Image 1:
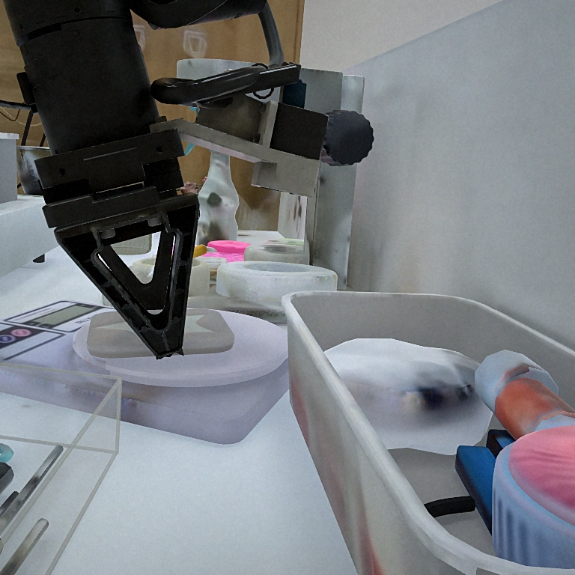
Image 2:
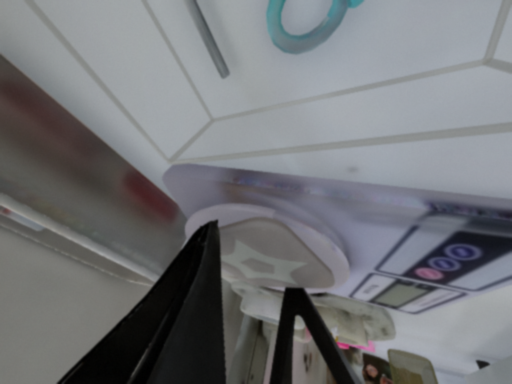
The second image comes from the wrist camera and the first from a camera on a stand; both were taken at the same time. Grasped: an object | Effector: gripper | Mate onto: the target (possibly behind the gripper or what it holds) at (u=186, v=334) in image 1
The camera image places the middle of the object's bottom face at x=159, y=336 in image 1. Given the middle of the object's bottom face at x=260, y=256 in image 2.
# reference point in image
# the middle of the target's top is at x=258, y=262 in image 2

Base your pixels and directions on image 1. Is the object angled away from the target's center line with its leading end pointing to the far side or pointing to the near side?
near side
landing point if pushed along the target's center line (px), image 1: x=159, y=343
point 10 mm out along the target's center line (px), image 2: x=255, y=275
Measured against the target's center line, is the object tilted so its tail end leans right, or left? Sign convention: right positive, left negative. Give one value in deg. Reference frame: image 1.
-2
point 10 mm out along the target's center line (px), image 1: x=186, y=318
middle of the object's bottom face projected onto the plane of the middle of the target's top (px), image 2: x=262, y=250
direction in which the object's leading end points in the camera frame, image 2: [0.22, -0.71, 0.67]
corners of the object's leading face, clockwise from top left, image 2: x=186, y=236, x=273, y=210, x=339, y=278, x=254, y=278
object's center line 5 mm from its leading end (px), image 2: x=258, y=264
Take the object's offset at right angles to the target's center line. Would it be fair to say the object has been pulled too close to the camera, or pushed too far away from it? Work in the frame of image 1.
pulled
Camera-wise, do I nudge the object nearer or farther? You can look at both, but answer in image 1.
farther
